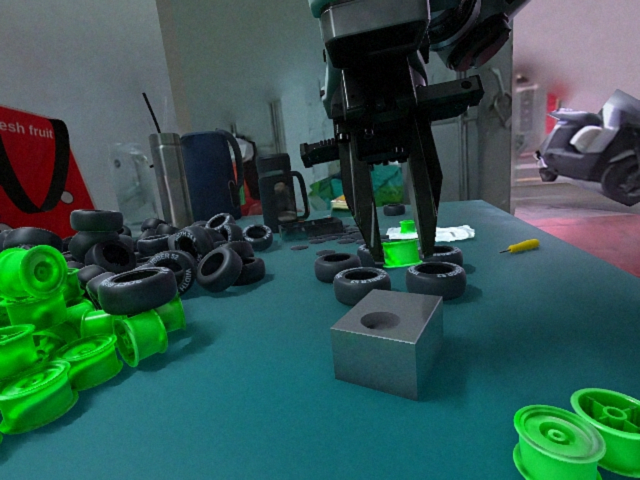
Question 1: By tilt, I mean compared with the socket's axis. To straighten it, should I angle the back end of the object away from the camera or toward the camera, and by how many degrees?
Toward the camera, 11 degrees
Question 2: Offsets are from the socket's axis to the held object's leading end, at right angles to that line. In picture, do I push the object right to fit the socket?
No
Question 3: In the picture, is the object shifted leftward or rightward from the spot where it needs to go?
It's shifted rightward.
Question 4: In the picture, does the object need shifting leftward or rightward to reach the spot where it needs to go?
It needs shifting leftward.
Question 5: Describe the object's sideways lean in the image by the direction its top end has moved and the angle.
Left, 4°
